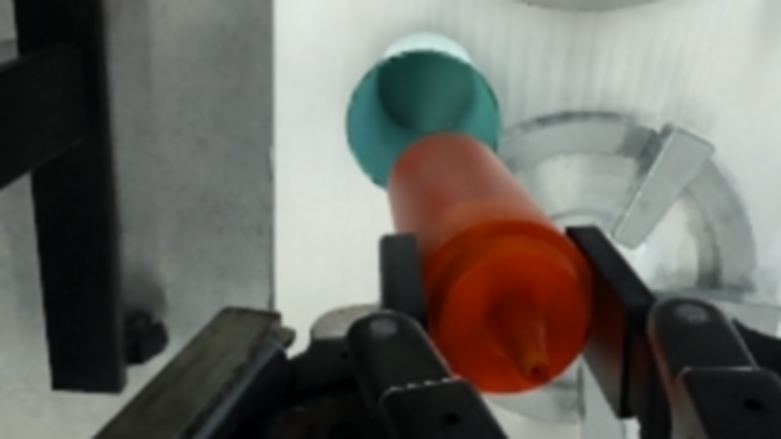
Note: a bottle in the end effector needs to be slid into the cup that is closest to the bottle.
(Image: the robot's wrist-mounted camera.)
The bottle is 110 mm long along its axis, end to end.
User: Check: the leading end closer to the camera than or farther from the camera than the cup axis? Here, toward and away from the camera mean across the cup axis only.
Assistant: farther
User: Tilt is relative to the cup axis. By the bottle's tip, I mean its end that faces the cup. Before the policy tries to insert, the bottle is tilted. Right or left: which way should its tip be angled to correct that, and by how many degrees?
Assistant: Right, 7 degrees
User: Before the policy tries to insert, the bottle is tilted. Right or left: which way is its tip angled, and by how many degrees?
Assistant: Left, 7 degrees
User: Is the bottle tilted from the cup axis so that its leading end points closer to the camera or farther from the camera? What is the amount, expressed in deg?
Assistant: farther, 3°
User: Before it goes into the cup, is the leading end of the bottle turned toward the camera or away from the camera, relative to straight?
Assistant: away
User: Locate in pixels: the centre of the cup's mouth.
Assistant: [423, 127]
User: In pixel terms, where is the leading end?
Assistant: [446, 189]
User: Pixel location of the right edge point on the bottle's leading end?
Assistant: [504, 187]
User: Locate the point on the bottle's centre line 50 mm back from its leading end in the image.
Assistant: [475, 248]
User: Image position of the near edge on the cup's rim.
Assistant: [423, 53]
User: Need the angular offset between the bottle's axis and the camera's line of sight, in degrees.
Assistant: 17°
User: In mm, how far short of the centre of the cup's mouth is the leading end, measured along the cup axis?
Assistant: Unclear from nearly end-on: probably 4 to 30 mm. A look from the side would settle it.
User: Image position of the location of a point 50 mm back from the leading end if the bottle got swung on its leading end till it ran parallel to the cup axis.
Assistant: [448, 259]
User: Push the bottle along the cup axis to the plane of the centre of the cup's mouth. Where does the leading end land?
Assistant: [445, 169]
